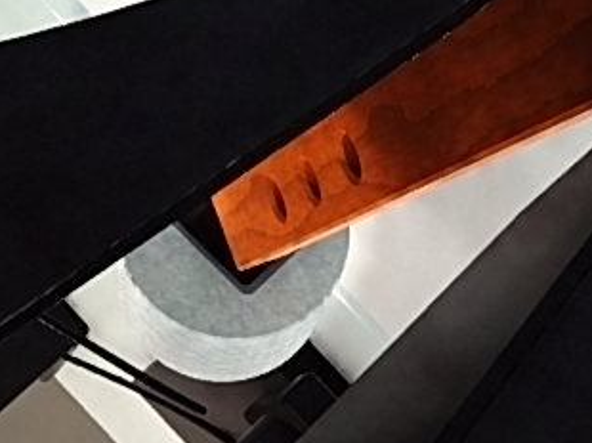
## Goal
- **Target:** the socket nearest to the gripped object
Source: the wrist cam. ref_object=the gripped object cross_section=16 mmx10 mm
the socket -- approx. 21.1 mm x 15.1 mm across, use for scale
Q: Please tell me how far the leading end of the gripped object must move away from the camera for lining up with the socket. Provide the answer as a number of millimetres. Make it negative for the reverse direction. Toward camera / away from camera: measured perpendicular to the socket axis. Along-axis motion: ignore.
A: 2
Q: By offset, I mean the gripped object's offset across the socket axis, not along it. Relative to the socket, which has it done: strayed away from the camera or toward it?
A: toward
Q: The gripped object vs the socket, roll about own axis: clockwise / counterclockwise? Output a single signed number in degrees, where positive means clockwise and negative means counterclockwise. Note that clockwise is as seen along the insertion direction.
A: 23
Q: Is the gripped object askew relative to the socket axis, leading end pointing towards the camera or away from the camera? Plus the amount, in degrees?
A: 9° away
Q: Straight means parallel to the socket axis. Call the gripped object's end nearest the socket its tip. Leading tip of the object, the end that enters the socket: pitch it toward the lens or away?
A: Toward the lens
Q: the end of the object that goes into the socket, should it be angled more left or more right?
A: right
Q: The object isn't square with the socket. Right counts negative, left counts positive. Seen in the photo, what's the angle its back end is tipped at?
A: -10°
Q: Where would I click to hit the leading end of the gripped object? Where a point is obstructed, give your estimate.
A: [247, 225]
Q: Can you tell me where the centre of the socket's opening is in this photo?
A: [235, 226]
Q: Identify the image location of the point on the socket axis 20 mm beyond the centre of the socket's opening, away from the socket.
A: [243, 192]
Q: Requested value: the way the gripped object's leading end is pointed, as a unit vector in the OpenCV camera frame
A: [-0.28, 0.15, 0.95]
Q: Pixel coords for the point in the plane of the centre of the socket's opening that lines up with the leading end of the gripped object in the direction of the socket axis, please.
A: [243, 238]
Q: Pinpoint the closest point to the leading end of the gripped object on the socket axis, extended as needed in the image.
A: [238, 213]
